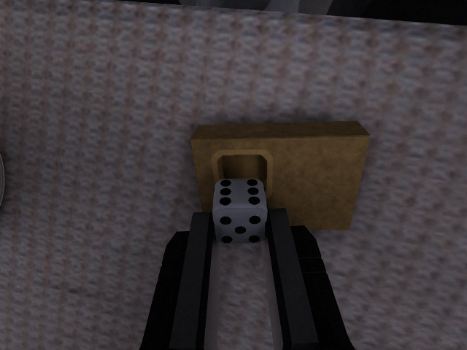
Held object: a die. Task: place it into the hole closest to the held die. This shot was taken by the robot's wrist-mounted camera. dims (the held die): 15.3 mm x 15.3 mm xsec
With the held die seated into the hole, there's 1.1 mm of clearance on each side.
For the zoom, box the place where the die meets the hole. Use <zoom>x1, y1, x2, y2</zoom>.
<zoom>190, 120, 320, 250</zoom>
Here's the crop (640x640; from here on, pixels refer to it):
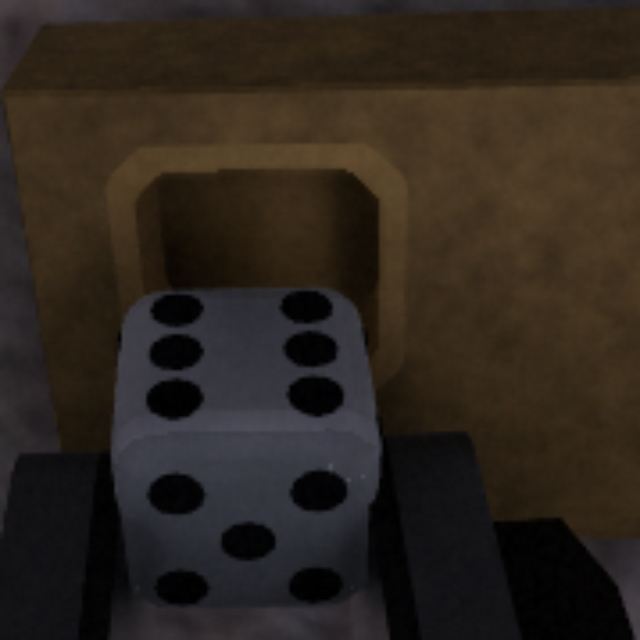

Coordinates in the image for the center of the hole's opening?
(259, 277)

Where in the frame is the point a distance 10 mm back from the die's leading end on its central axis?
(245, 473)

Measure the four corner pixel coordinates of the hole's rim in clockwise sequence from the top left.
(130, 172), (378, 168), (378, 374), (153, 373)

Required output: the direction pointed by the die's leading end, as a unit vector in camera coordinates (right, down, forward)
[-0.01, -0.60, 0.80]

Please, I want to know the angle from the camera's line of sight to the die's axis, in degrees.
41

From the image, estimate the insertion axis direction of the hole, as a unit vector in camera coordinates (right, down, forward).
[0.10, -0.52, 0.85]

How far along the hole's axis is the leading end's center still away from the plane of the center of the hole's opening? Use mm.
10.8 mm

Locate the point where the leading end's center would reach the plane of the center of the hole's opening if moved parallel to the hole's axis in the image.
(253, 277)

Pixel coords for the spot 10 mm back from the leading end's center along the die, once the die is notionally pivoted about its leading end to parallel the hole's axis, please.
(227, 460)

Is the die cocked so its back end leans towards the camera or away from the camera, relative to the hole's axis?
away

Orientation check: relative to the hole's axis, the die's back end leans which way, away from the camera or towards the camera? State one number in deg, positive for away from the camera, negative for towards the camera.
5

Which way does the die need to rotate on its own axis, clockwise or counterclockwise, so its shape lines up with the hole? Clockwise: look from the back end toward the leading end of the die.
counterclockwise

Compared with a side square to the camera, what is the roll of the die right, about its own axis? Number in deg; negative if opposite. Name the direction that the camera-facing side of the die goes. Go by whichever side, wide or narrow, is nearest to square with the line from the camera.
1

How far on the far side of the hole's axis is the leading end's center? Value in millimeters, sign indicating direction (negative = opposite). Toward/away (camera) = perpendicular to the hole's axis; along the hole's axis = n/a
0.1

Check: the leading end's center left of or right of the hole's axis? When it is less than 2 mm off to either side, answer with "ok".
ok

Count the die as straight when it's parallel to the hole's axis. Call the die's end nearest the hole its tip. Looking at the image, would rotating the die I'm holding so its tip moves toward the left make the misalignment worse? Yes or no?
Yes
